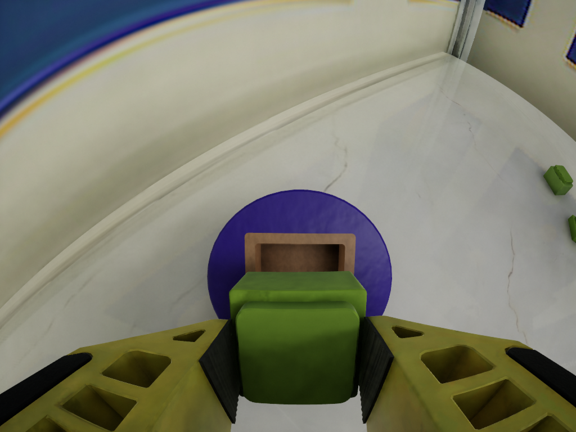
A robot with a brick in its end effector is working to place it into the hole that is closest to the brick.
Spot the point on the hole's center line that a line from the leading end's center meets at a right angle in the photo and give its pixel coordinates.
(299, 309)
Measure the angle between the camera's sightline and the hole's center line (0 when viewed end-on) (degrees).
20
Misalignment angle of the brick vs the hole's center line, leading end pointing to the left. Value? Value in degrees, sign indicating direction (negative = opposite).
-1
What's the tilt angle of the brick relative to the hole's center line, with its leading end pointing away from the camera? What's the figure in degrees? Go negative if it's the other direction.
3
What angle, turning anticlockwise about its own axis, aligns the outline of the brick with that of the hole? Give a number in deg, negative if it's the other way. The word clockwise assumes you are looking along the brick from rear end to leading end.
-1
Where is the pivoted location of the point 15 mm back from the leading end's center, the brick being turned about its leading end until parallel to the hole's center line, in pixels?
(298, 346)
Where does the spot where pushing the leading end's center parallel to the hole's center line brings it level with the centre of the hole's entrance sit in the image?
(299, 296)
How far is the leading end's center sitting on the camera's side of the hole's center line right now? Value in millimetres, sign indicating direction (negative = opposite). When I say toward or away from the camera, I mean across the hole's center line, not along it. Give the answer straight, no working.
-4
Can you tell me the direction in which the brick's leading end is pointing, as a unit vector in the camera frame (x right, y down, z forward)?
[0.05, -0.02, 1.00]
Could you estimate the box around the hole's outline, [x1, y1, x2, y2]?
[254, 243, 345, 325]
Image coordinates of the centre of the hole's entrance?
(299, 287)
